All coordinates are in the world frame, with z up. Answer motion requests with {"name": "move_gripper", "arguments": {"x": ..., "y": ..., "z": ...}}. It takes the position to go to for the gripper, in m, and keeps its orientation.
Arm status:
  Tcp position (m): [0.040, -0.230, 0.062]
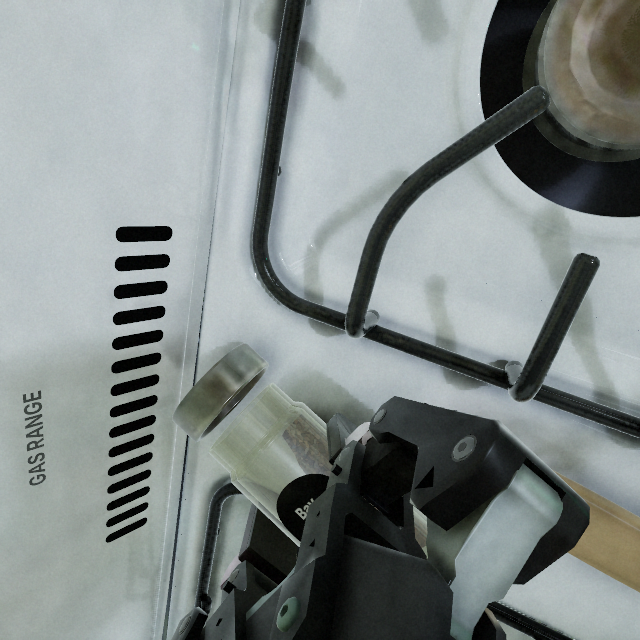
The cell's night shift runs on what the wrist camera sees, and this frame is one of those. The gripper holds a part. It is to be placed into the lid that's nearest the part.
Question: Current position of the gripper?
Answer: [0.040, -0.230, 0.062]
